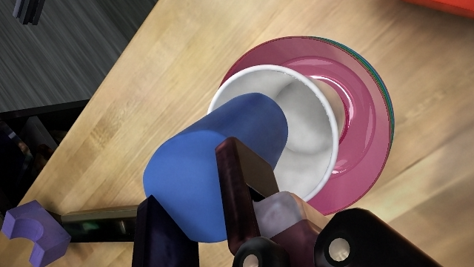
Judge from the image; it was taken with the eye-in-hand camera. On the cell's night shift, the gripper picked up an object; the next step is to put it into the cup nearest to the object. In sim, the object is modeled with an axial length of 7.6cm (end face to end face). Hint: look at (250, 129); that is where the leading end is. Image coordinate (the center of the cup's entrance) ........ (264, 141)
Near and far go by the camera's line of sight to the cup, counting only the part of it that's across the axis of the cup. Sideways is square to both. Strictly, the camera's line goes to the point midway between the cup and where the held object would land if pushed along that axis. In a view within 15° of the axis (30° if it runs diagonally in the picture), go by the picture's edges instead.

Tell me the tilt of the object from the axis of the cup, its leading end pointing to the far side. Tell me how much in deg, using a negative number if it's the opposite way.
+9
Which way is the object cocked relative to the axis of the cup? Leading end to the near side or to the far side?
far side
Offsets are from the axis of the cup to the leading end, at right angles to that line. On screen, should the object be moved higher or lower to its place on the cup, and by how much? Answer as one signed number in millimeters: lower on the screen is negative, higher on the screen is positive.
-9 mm
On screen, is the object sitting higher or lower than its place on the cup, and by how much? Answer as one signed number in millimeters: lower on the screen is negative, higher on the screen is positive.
+9 mm
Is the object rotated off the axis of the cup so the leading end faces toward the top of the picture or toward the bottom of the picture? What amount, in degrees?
up, 8 degrees
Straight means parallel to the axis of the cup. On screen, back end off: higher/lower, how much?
Lower, 8°
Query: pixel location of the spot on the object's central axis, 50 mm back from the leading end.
(224, 160)
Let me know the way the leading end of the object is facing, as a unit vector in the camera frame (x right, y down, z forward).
[0.24, -0.26, 0.94]
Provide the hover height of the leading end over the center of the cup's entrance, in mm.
7 mm
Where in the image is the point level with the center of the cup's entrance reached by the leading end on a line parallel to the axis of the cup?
(255, 127)
